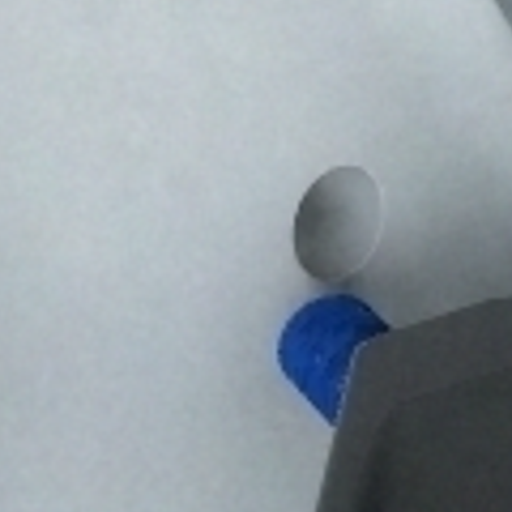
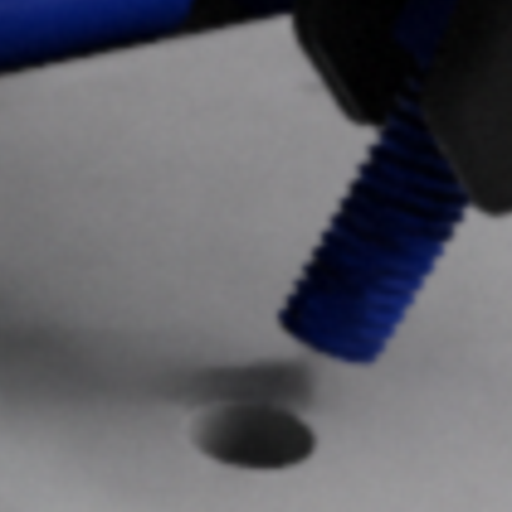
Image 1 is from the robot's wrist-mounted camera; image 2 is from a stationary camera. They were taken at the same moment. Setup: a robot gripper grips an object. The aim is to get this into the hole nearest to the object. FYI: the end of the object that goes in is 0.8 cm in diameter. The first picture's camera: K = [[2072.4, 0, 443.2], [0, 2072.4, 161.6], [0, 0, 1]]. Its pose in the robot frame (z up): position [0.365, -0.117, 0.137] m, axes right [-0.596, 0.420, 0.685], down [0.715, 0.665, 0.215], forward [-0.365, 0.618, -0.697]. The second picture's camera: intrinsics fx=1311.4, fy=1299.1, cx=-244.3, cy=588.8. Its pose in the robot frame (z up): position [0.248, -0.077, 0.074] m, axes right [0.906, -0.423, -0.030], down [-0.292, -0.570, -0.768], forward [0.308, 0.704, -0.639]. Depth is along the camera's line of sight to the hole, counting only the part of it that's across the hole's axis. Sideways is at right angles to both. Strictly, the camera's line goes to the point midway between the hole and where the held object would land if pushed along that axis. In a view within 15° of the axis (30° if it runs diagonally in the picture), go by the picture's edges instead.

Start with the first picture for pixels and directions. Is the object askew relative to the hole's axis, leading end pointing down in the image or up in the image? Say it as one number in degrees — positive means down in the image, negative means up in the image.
-13

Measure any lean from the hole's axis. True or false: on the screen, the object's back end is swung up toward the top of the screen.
False

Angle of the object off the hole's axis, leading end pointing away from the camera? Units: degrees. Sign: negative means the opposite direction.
11

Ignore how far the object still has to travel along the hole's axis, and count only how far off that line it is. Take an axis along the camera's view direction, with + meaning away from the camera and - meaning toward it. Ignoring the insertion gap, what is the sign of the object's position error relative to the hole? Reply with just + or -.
-

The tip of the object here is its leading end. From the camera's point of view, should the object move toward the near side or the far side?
Toward the far side.
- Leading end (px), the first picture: (325, 339)
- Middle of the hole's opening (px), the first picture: (340, 223)
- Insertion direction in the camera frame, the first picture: [-0.68, -0.21, 0.70]
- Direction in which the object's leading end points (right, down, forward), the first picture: [-0.46, -0.36, 0.81]
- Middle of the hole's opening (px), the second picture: (248, 432)
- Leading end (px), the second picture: (325, 339)
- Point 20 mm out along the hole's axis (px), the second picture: (314, 172)
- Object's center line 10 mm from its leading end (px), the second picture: (397, 215)
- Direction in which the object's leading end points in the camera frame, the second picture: [-0.25, 0.77, 0.58]
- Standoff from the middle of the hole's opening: 4.5 mm
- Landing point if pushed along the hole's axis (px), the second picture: (311, 390)
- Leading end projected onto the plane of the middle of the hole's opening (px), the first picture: (288, 323)

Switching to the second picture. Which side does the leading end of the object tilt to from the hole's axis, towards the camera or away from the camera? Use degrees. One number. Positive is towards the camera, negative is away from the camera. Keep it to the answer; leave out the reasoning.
10

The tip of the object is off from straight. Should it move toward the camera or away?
away

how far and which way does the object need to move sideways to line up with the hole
3.5 mm left

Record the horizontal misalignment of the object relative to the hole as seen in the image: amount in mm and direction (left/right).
3.5 mm right
